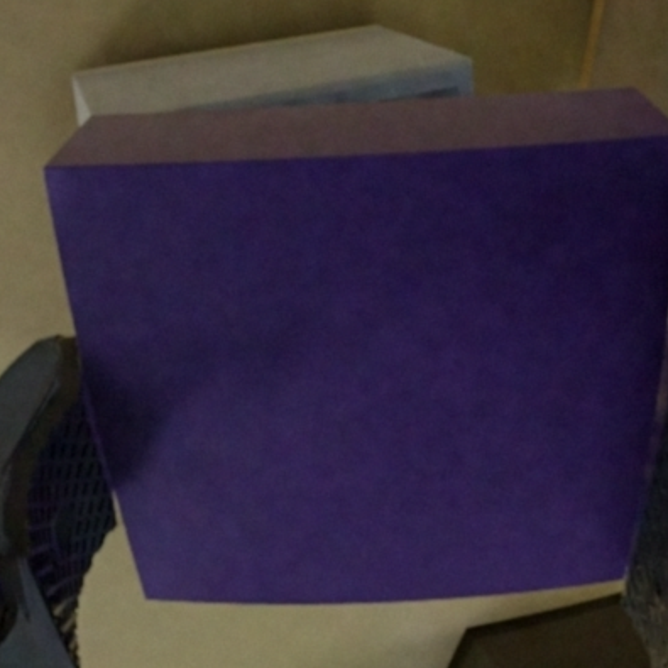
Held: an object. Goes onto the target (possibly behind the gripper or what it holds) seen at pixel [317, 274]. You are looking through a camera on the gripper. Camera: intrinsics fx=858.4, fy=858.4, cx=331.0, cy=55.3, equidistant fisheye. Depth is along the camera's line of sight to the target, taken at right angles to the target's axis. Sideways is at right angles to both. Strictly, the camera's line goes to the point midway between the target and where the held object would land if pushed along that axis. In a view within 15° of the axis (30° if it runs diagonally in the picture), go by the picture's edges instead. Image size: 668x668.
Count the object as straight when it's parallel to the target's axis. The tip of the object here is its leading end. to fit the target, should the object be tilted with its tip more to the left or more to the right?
left

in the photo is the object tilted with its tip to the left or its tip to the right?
right
